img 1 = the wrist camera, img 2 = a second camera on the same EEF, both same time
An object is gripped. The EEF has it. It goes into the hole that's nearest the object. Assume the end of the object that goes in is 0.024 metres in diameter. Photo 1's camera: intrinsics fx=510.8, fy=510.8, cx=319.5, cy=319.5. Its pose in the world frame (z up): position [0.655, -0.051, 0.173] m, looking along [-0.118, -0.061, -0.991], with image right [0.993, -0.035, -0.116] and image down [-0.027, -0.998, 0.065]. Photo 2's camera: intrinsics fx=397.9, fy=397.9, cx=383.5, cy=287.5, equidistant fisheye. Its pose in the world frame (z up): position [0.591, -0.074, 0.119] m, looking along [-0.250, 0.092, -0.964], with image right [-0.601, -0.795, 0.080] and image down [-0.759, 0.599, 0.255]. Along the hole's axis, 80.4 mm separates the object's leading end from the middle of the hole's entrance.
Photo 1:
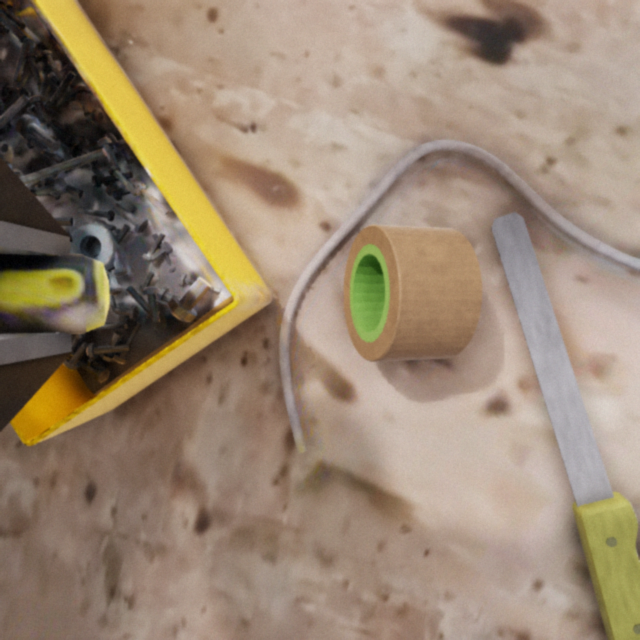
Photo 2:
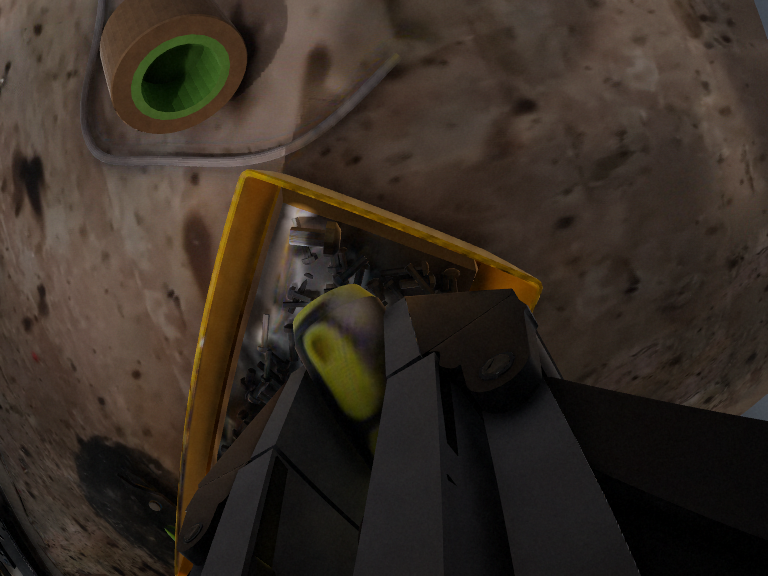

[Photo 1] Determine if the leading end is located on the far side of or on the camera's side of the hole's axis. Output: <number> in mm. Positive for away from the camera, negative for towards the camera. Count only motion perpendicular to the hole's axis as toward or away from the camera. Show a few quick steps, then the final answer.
Photo 1: leading end at (108, 294), hole at (367, 293)
Photo 2: leading end at (324, 301), hole at (181, 79)
Let g be the gap along the axis, d the offset away from photo 1's camera, and s the offset downward in photo 1
s ≈ 0.1 mm
In photo 1 it looks 79.0 mm out along the axis: 0.91 g + 0.41 d = 79.0
In photo 2 it looks 60.4 mm out along the axis: 0.62 g + 0.75 d - 0.22 s = 60.4
Solving: g = 80.5 mm, d = 14.0 mm
Answer: 14.0

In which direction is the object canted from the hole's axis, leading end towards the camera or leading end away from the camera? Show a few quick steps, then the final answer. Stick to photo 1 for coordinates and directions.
If it were straight, the object would be seen about 94° from end-on
It's seen about 88° from end-on
Its back end leans 94 - 88 = 6° towards the camera, so its leading end points away from the camera
Answer: Away
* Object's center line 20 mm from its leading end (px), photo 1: (34, 294)
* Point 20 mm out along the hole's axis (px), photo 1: (310, 293)
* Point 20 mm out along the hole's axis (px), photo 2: (200, 117)
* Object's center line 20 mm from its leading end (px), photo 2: (366, 371)
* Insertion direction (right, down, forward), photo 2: [-0.55, -0.82, 0.18]
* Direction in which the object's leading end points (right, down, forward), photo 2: [-0.53, -0.80, 0.28]
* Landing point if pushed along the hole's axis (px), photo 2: (205, 99)
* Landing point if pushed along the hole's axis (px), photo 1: (352, 293)
